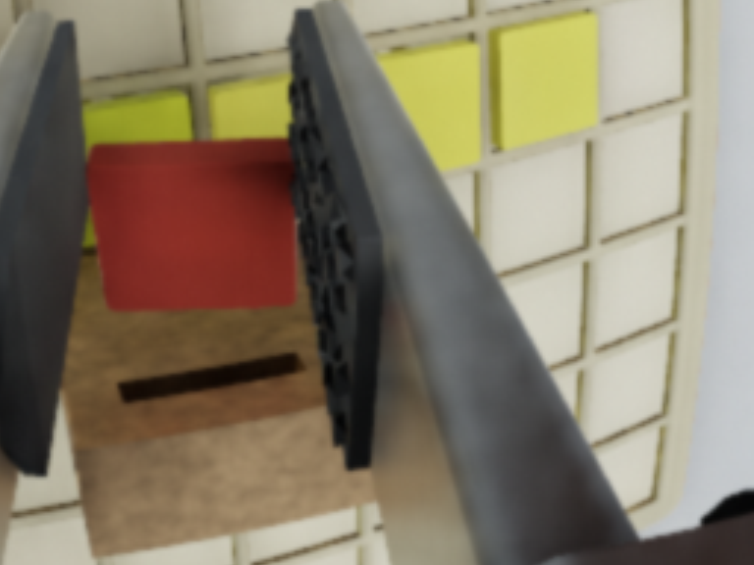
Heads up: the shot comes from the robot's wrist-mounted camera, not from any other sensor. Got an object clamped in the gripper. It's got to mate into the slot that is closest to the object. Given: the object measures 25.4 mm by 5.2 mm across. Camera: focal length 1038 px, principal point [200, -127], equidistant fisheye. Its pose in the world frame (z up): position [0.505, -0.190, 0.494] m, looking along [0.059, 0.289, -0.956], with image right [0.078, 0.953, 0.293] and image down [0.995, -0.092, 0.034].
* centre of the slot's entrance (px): [212, 377]
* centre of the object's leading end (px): [201, 297]
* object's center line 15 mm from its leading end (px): [194, 216]
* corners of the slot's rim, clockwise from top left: [116, 382], [295, 351], [308, 370], [122, 403]
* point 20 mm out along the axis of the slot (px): [201, 252]
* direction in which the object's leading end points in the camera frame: [0.06, 0.92, 0.38]
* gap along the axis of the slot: 0.013 m
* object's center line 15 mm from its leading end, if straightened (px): [192, 197]
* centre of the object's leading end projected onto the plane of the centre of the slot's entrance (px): [208, 377]

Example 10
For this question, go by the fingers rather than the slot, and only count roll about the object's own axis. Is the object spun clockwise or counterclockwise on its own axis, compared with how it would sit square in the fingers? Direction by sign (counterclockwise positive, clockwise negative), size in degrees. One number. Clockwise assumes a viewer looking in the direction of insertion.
-2

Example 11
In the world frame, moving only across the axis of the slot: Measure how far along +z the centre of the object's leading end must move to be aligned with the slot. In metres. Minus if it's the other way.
0.000

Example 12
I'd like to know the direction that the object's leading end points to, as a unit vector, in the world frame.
[0.95, 0.08, -0.31]

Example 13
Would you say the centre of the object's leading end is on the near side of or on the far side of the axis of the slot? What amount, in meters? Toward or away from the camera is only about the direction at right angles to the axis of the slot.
0.000 m

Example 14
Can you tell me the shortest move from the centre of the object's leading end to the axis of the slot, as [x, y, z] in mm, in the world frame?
[0.0, 0.4, 0.3]

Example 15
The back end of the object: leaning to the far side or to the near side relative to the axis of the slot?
near side

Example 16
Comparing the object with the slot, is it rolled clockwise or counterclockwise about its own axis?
clockwise
